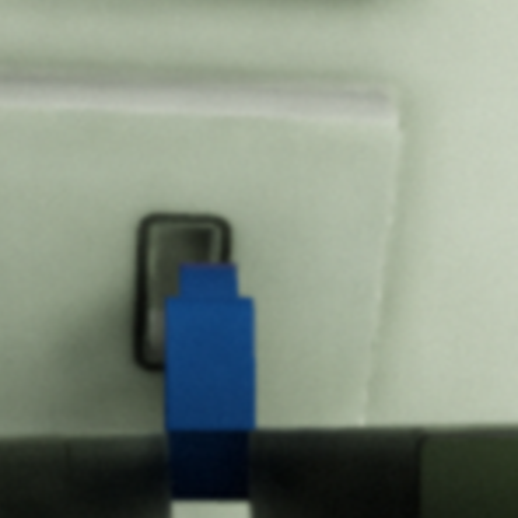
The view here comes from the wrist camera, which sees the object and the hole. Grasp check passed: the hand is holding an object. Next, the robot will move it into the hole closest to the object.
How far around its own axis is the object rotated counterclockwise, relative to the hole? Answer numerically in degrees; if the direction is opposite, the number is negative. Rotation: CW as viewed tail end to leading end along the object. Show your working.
Across its leading end, its midline runs from (178, 327) to (234, 327)
Matched to the hole, that would run from (178, 326) to (234, 328)
So it's rolled about 2° counterclockwise
Answer: 2
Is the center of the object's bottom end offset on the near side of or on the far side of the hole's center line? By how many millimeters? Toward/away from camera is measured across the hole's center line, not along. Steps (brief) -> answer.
Leading end at (206, 327), hole at (181, 296)
Gap along the axis ≈ 4.4 mm
Pushed straight in, it lands at (206, 307)
Its miss has a component of 11.1 px to the far side
Scale that way ≈ 6.76 px/mm
Offset = 11.1 / 6.76 = 1.6 mm
Answer: far side, 1.6 mm
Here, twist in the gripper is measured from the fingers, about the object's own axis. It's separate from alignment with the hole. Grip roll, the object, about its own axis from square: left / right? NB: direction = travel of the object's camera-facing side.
right
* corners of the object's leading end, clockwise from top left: (179, 262), (236, 263), (231, 388), (177, 388)
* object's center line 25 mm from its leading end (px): (209, 461)
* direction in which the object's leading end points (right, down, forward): [-0.03, -0.47, 0.88]
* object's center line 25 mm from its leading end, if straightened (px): (208, 464)
